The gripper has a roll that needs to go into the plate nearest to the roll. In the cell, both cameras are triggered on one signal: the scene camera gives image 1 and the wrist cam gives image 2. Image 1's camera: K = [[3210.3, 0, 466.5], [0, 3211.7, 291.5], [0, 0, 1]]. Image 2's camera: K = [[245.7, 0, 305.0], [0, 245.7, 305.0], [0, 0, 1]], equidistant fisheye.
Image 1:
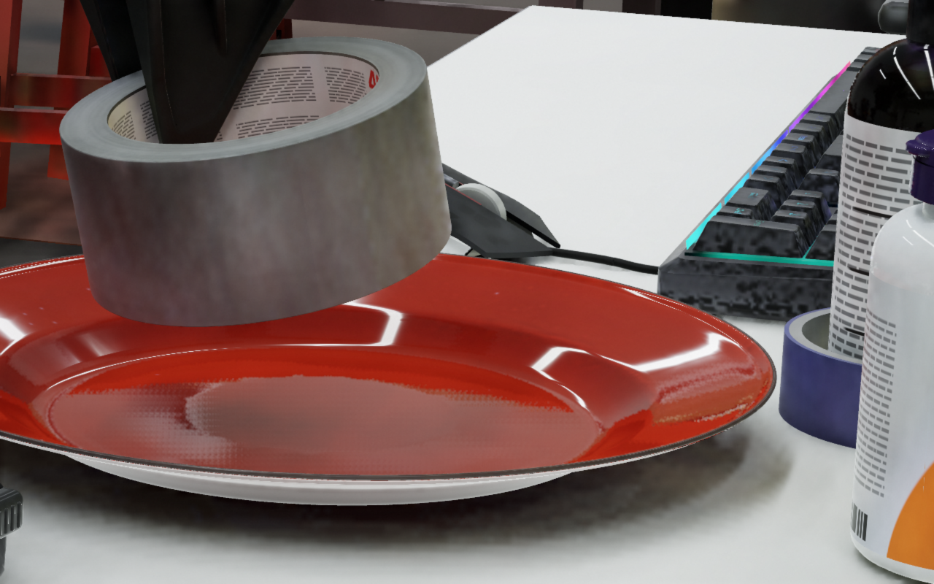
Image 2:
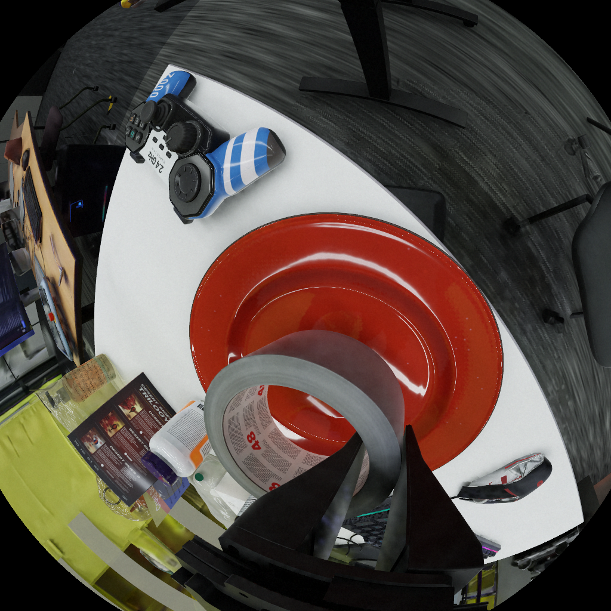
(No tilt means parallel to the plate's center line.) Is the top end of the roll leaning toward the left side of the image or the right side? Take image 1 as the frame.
Left side
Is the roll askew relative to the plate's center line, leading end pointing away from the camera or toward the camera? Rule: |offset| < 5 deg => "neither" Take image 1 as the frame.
away
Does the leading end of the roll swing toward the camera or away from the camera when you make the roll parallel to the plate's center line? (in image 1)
toward
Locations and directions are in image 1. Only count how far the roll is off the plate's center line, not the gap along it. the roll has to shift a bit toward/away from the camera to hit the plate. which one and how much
away, 2.8 mm
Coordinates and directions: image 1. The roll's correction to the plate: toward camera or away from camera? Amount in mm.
Away from camera, 2.8 mm.
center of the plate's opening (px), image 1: (323, 344)
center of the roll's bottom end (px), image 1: (271, 254)
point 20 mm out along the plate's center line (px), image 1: (326, 276)
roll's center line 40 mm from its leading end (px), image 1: (247, 121)
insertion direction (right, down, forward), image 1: [-0.05, 0.97, 0.23]
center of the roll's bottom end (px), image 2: (320, 409)
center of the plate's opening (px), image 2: (325, 399)
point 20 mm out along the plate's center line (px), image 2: (317, 417)
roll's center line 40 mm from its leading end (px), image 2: (294, 447)
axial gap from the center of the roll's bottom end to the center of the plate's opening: 26.5 mm
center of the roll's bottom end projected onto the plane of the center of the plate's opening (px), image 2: (331, 384)
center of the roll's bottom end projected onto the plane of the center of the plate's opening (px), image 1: (268, 345)
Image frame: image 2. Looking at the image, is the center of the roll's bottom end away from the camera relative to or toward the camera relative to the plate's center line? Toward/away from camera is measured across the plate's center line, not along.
toward
